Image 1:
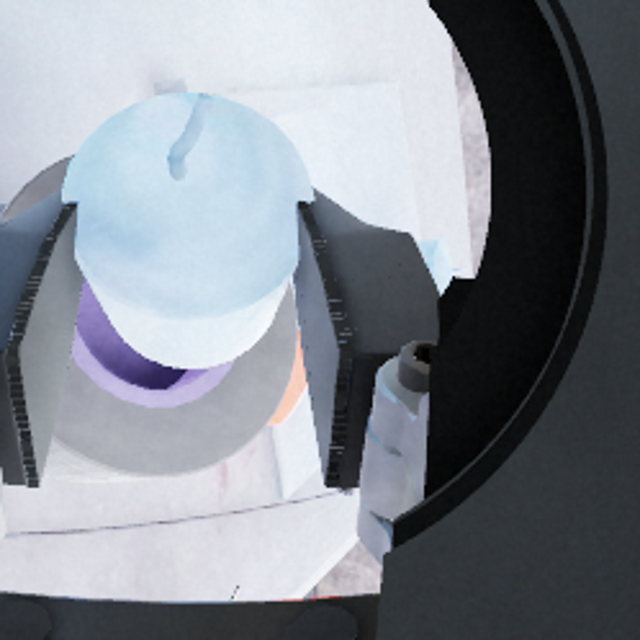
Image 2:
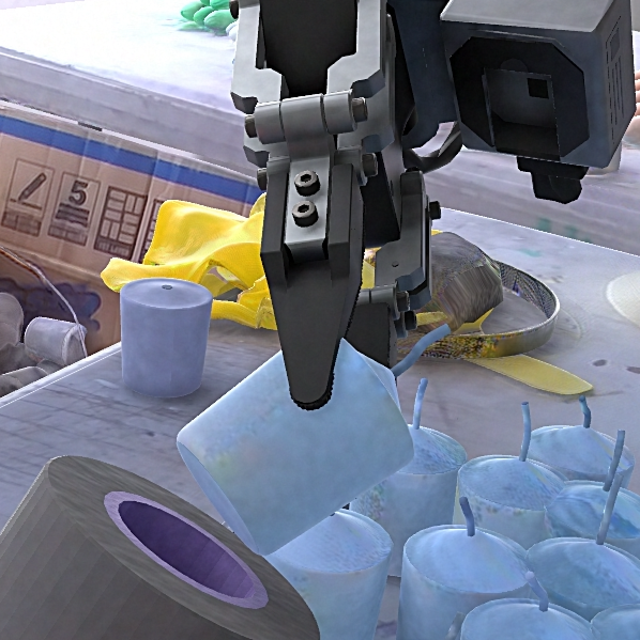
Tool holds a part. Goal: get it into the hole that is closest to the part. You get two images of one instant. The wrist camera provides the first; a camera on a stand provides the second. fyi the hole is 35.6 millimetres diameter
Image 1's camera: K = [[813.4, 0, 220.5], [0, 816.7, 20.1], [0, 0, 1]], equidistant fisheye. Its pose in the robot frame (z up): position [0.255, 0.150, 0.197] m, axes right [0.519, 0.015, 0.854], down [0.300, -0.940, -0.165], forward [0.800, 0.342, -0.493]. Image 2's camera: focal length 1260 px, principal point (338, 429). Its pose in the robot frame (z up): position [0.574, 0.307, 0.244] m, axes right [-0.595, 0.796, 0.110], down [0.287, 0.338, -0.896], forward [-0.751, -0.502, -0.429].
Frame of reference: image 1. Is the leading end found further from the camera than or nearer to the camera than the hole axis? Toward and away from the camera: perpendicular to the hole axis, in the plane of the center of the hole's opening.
further
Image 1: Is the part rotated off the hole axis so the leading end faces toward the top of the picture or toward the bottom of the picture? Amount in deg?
down, 17.8 deg
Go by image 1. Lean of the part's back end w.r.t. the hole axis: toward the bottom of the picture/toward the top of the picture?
up
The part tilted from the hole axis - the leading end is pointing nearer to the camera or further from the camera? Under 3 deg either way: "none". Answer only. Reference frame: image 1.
further
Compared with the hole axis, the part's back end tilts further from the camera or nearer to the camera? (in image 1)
nearer
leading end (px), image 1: (191, 288)
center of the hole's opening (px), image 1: (153, 304)
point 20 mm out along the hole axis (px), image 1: (199, 280)
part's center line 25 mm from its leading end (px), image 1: (189, 237)
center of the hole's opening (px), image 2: (187, 548)
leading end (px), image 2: (217, 498)
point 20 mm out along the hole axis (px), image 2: (237, 475)
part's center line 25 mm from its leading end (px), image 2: (308, 432)
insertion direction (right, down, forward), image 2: [-0.56, 0.81, 0.13]
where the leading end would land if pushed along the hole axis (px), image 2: (183, 548)
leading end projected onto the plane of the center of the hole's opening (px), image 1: (161, 304)
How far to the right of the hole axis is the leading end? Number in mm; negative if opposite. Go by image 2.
-0.8
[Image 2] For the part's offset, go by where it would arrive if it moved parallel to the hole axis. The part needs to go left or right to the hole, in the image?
Right
